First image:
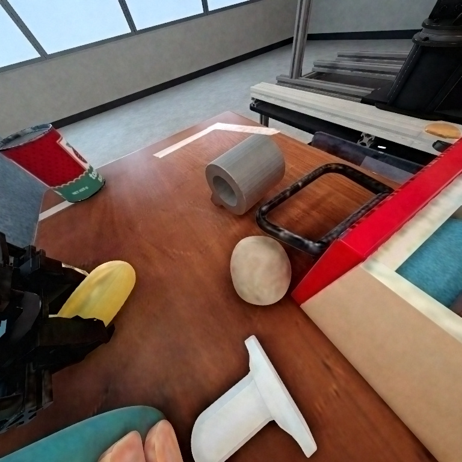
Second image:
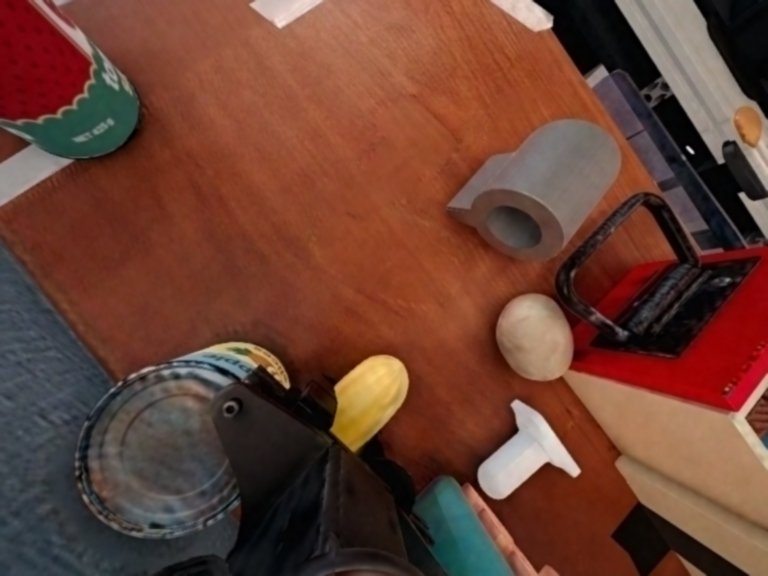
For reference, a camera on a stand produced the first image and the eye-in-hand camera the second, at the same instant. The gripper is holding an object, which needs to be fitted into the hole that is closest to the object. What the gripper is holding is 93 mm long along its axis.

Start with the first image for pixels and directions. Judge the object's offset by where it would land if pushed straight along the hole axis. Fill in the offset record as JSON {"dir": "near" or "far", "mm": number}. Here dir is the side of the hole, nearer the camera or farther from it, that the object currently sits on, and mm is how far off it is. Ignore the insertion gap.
{"dir": "near", "mm": 1}
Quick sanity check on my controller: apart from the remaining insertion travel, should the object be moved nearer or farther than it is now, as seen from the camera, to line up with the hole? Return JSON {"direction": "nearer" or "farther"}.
{"direction": "farther"}
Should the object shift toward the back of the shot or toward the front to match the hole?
Toward the back
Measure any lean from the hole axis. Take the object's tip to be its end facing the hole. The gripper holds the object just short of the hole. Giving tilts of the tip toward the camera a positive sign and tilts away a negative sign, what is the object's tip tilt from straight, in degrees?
+16°
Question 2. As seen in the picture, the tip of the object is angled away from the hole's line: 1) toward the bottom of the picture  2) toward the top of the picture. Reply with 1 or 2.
2
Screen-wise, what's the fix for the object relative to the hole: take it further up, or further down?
Take it further down on the screen.
